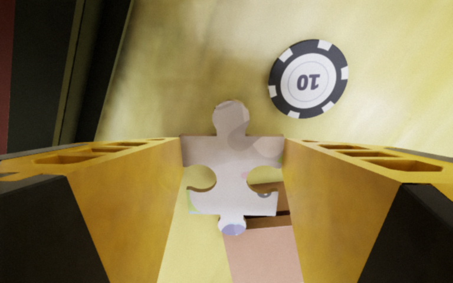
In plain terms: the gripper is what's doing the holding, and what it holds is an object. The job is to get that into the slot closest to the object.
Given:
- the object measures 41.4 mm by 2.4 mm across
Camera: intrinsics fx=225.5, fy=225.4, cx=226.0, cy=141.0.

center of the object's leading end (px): [232, 233]
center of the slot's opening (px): [275, 213]
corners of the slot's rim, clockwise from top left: [237, 215], [313, 207], [315, 212], [237, 219]
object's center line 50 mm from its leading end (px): [231, 148]
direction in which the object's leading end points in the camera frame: [0.02, 0.88, 0.47]
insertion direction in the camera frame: [0.14, 0.88, 0.46]
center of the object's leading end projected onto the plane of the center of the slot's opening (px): [232, 235]
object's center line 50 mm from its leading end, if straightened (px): [216, 149]
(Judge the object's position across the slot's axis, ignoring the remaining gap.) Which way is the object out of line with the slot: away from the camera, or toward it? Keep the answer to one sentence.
It is out of line toward the camera.
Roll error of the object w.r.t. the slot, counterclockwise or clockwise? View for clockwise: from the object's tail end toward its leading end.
clockwise
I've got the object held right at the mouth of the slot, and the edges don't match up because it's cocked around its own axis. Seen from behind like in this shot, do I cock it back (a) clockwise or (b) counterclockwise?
b
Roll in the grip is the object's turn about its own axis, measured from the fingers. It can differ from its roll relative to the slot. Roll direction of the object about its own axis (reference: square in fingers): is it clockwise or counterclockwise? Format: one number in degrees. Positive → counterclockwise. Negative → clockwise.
-1
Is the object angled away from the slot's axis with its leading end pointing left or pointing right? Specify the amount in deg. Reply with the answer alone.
left, 7 deg
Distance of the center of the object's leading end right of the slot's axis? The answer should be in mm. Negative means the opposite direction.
-24
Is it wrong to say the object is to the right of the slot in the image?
Yes
